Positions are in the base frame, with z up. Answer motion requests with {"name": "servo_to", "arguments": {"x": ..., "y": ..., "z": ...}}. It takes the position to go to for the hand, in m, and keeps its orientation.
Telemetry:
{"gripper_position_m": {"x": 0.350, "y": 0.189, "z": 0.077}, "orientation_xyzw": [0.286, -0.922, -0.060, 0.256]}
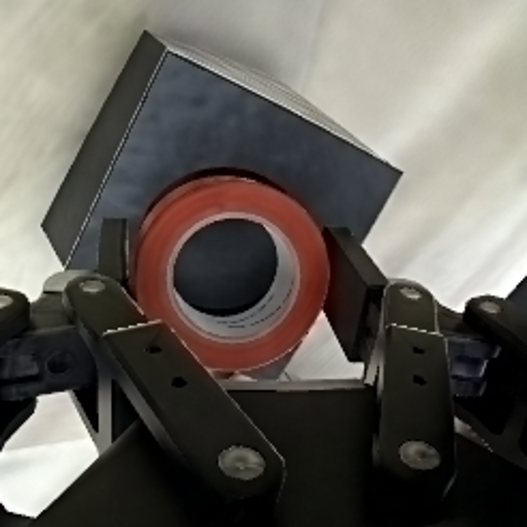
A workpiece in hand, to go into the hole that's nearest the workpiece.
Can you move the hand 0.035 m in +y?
{"name": "servo_to", "arguments": {"x": 0.350, "y": 0.224, "z": 0.077}}
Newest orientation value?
[0.286, -0.922, -0.060, 0.256]
